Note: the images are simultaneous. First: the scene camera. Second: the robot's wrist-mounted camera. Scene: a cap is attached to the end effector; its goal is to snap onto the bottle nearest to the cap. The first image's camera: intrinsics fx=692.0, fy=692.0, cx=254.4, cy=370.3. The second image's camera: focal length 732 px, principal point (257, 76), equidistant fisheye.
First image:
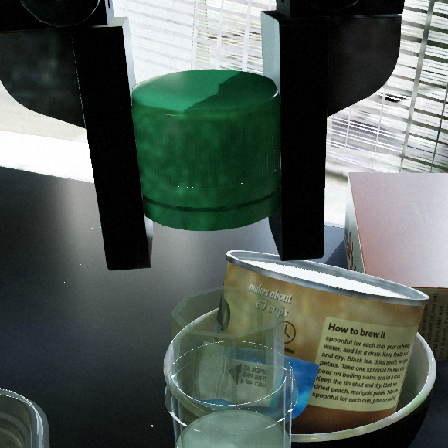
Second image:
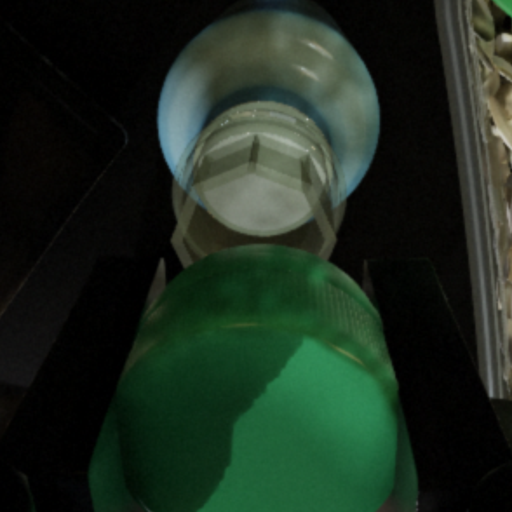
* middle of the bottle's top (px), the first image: (227, 310)
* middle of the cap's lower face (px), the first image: (211, 199)
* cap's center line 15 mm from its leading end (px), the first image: (205, 110)
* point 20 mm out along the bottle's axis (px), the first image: (223, 203)
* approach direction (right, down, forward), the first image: [0.02, 0.84, 0.54]
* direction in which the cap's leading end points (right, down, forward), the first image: [0.02, 0.79, 0.61]
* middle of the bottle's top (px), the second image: (253, 241)
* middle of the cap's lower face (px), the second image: (262, 356)
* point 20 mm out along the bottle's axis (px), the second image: (243, 316)
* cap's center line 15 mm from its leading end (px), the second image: (258, 432)
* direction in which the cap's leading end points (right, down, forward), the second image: [0.03, -0.08, 1.00]
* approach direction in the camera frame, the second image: [0.04, -0.16, 0.99]
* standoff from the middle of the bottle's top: 19.1 mm
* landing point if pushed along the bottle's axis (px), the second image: (268, 279)
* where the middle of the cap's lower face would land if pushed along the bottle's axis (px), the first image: (216, 297)
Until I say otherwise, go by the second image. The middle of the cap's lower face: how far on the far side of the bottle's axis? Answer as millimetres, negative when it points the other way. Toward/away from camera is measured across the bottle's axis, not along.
5.1
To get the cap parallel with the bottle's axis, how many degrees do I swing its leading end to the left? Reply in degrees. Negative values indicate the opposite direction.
0
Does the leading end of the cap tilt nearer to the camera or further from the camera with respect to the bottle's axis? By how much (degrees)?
further, 5°
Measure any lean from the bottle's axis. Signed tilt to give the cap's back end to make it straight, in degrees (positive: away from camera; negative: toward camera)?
+5°
